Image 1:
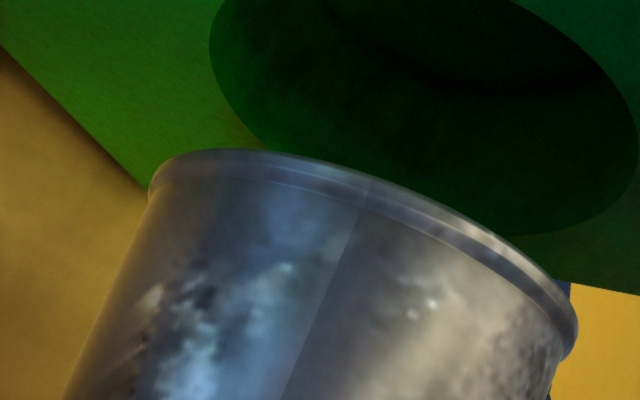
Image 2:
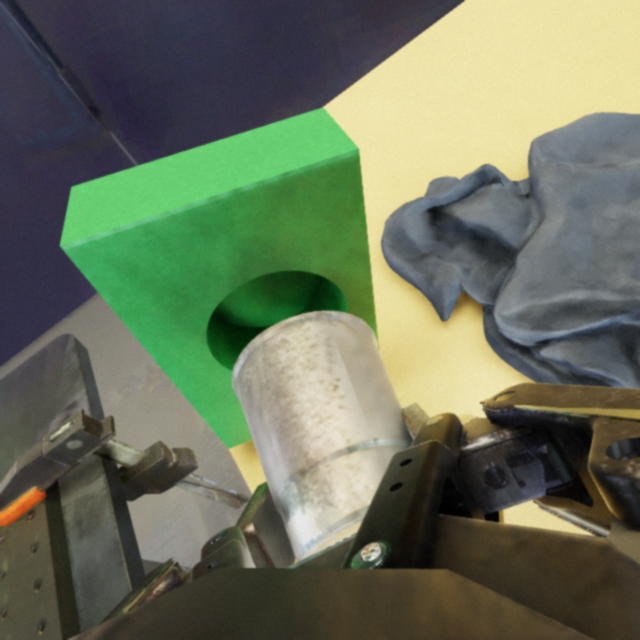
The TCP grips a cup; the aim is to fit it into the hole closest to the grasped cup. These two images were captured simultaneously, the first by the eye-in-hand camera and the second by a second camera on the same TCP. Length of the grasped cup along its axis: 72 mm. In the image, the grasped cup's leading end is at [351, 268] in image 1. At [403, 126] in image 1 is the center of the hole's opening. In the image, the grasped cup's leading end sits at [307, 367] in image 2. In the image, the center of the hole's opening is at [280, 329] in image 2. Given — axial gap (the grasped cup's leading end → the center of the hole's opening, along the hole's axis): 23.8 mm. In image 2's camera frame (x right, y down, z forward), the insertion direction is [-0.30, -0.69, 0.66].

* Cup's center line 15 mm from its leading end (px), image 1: [316, 359]
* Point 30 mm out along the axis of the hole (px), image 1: [334, 291]
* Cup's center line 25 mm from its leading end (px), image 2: [325, 415]
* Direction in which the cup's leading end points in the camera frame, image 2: [-0.31, -0.68, 0.66]
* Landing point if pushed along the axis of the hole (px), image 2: [292, 328]
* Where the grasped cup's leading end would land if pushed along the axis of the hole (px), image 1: [402, 145]

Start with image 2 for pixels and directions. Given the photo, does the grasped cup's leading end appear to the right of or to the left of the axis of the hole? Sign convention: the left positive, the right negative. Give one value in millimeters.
-6

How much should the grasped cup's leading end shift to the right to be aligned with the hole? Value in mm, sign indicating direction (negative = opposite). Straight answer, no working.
-6

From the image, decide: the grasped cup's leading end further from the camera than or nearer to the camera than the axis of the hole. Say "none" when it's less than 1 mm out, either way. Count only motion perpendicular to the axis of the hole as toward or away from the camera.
Further

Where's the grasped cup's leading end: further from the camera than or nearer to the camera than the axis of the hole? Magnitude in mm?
2 mm further

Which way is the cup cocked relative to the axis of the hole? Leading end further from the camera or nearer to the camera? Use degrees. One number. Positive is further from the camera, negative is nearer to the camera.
1

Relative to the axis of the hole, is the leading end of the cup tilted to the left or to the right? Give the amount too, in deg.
1 degree left

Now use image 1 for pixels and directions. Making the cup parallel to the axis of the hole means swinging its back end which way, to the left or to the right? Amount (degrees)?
1 degree left
